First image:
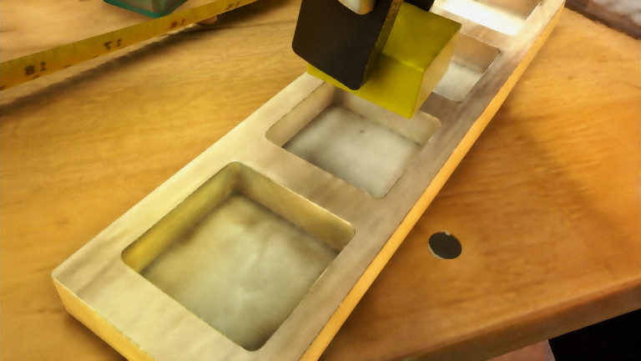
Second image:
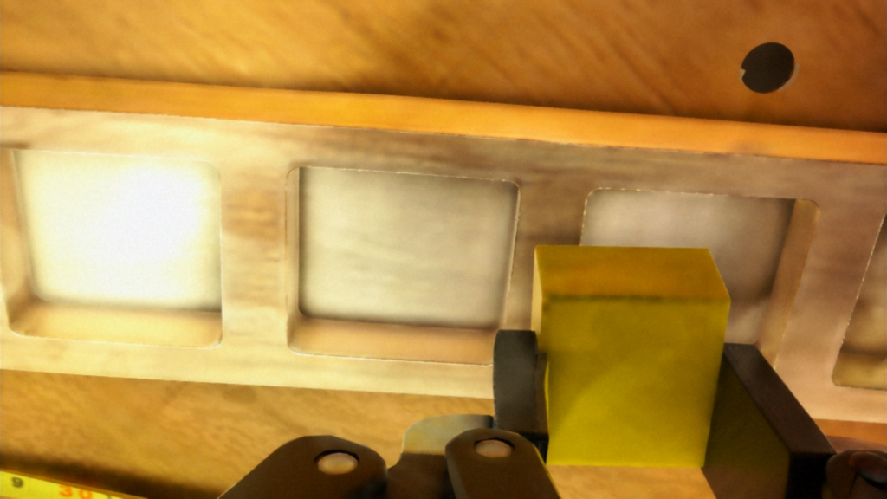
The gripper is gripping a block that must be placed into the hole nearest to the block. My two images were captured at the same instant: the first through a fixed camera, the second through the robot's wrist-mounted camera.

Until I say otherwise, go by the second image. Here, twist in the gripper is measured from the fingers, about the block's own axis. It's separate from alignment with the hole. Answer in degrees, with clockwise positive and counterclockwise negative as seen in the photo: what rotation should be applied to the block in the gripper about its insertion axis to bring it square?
+3°
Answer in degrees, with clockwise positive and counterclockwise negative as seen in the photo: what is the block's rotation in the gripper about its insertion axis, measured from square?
-3°
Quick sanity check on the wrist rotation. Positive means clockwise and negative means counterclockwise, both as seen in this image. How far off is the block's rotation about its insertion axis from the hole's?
-3°
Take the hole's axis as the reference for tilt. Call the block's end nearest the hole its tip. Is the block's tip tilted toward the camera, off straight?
No.
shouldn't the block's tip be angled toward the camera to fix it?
yes
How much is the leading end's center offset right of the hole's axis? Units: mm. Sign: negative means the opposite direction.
-13.5
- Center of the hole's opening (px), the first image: (355, 128)
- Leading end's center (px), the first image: (378, 72)
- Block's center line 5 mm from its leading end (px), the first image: (382, 57)
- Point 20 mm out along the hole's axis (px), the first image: (366, 70)
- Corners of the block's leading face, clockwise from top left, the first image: (305, 73), (352, 31), (447, 71), (410, 121)
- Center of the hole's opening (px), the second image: (684, 289)
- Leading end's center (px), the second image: (613, 329)
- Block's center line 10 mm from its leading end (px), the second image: (622, 363)
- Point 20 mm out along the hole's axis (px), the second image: (709, 355)
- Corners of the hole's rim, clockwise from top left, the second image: (588, 185), (821, 199), (770, 383), (560, 371)
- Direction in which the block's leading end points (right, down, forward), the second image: [0.01, -0.47, 0.88]
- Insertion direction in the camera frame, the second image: [0.01, -0.49, 0.87]
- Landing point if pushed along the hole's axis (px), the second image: (605, 295)
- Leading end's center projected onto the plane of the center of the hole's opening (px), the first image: (372, 102)
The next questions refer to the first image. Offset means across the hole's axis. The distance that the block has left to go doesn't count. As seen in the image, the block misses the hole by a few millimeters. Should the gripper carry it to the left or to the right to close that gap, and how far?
To the left, 3.3 mm
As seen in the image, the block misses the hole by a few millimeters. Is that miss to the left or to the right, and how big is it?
To the right, 3.3 mm
